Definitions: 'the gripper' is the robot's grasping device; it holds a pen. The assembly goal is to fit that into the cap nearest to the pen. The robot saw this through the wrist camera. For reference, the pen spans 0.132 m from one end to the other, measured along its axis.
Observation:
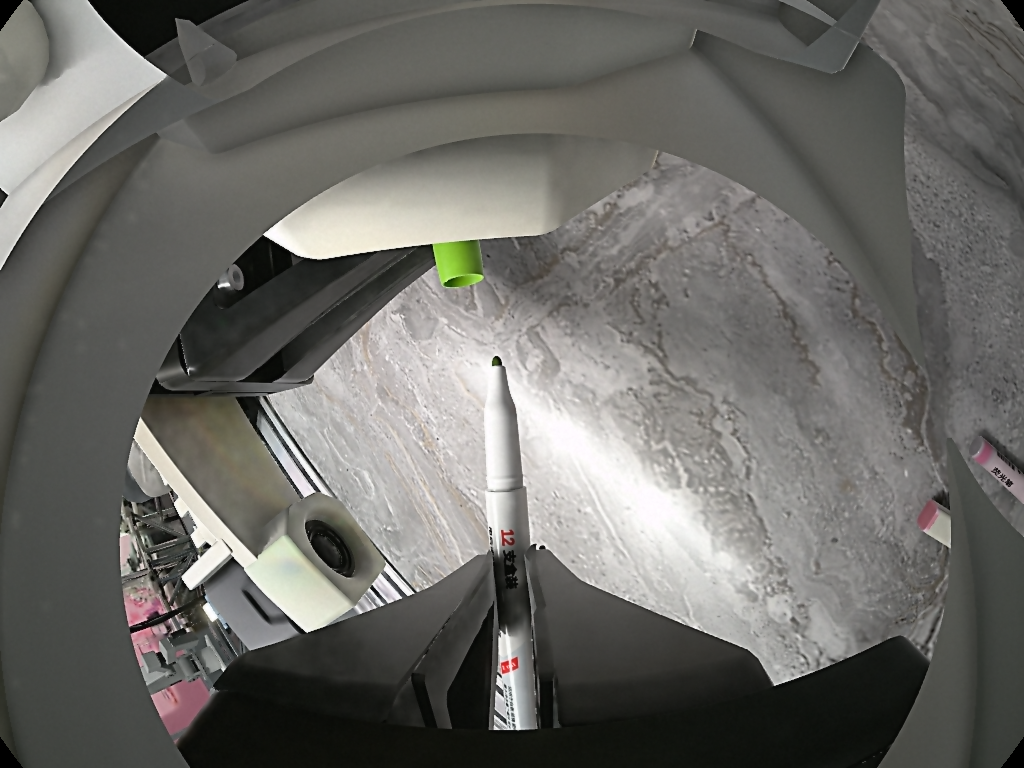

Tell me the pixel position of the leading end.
[496, 355]
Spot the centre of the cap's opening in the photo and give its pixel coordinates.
[462, 281]
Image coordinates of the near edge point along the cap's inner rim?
[461, 275]
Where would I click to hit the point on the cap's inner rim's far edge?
[464, 285]
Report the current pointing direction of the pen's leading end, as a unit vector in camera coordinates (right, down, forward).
[-0.07, -0.99, 0.10]
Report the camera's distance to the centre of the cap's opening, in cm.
10.9 cm
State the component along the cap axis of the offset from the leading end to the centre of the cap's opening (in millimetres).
20.2
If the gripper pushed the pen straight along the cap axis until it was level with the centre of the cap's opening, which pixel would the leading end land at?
[480, 277]
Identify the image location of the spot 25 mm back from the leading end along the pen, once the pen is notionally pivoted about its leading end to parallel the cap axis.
[516, 455]
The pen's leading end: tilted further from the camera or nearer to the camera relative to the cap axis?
further
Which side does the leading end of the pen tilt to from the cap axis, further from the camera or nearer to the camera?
further
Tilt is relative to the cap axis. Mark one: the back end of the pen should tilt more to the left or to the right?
right
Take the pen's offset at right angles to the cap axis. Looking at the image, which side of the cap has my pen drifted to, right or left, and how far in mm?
Right, 4.6 mm
